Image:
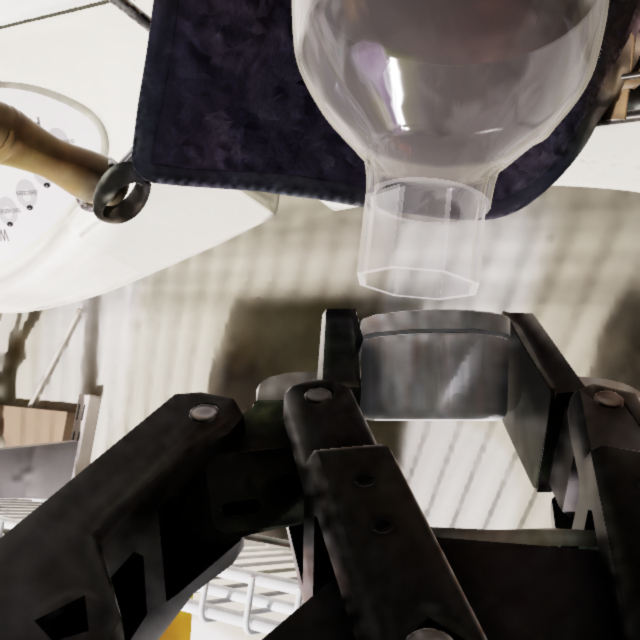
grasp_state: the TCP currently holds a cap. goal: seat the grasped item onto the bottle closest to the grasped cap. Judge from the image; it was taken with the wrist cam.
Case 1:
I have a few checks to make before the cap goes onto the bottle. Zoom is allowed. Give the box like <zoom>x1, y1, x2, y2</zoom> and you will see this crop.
<zoom>260, 190, 550, 480</zoom>
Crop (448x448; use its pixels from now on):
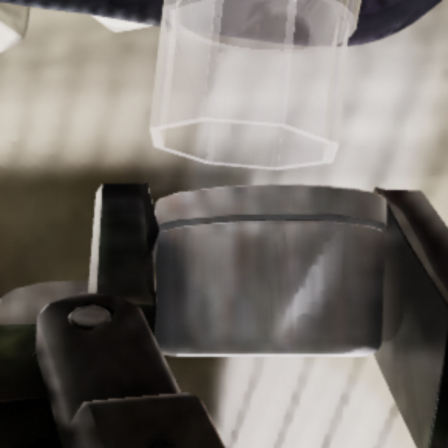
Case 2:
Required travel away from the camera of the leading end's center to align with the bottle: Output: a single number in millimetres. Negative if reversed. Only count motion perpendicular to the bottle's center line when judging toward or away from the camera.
-2.7
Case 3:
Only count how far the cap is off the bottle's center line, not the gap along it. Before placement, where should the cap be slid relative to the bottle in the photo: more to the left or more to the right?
It should be slid more to the left.
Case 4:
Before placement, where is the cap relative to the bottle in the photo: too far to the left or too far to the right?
It's too far to the right.
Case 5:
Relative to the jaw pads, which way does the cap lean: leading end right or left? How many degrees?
Left, 1 degree
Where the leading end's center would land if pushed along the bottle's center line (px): [273, 154]
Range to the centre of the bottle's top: 15.7 cm
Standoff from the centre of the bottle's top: 6.7 mm
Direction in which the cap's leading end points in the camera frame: [0.00, -0.99, 0.14]
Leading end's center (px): [268, 202]
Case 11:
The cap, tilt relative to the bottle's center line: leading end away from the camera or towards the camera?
Towards
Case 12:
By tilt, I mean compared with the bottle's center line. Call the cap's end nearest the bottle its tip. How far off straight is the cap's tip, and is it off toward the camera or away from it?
4°, toward the camera
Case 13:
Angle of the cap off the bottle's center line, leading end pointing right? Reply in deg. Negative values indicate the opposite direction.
-7
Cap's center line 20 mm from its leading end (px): [271, 350]
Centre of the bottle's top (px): [243, 146]
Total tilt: 8 degrees
